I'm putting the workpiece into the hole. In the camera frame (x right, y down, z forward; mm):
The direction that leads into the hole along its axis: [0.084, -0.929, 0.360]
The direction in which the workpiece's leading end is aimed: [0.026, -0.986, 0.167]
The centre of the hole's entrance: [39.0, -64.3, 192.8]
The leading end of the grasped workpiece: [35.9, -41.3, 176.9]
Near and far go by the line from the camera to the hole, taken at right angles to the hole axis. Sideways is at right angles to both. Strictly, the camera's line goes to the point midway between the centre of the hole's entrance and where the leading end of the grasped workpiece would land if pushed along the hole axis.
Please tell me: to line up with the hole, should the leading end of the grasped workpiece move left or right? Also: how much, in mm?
left, 0.4 mm
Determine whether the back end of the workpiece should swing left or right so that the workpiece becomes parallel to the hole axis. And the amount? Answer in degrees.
left, 1.1°
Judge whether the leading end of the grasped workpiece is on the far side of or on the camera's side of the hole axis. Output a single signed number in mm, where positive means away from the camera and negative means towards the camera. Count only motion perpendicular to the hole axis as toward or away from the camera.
-6.5
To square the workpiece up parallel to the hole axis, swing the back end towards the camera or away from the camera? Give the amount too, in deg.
towards, 11.9°
